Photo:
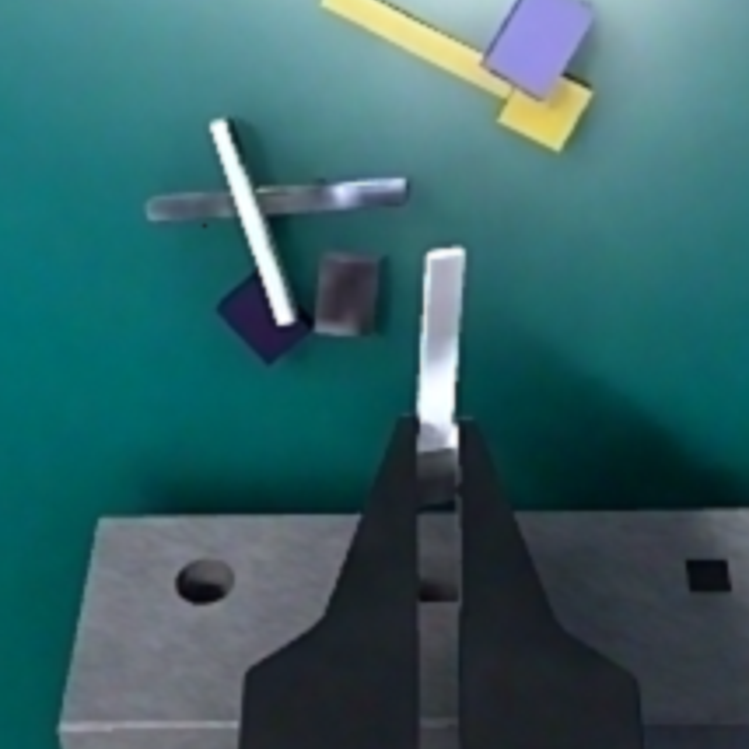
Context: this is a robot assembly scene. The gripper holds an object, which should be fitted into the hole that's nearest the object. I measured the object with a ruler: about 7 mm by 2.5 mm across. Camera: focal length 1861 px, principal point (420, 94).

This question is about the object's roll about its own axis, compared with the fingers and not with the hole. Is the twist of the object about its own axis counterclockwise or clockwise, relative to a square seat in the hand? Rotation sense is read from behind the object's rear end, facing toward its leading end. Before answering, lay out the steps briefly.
Across its leading end, its midline runs from (395, 500) to (469, 486)
Square in the fingers, that would run from (394, 492) to (470, 494)
So it's rolled about 16° counterclockwise
So: counterclockwise

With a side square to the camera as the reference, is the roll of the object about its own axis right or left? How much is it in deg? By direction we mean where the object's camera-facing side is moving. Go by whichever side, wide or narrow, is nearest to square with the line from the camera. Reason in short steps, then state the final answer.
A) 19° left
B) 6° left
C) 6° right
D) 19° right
Across its leading end, its midline runs from (395, 500) to (469, 486)
Square to the camera, that would run from (394, 490) to (470, 496)
So it's rolled about 19° right
So: D

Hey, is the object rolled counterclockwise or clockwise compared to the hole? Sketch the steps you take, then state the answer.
Across its leading end, its midline runs from (395, 500) to (469, 486)
Matched to the hole, that would run from (394, 492) to (470, 494)
So it's rolled about 16° counterclockwise
So: counterclockwise

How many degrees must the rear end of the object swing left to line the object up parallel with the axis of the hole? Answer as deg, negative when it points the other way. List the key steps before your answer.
Leading end at (432, 493)
20 mm back along its center line: (443, 330)
If it were straight, that would be at (427, 330)
The difference has a component of 15.6 px right
At about 11.73 px/mm, that's 15.6 / 11.73 = 1.3 mm
Its rear end leans asin(1.3 / 20) = 4° that way, so its leading end points left
So: 4
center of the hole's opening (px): (456, 578)
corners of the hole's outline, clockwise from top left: (403, 555), (508, 554), (510, 601), (402, 602)
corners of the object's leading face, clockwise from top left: (392, 490), (465, 476), (473, 496), (399, 510)
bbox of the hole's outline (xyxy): [402, 554, 510, 602]
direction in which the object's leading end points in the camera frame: [-0.04, 0.82, 0.58]
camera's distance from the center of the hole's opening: 18.3 cm
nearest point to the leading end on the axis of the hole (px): (454, 490)
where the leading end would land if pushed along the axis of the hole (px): (435, 581)
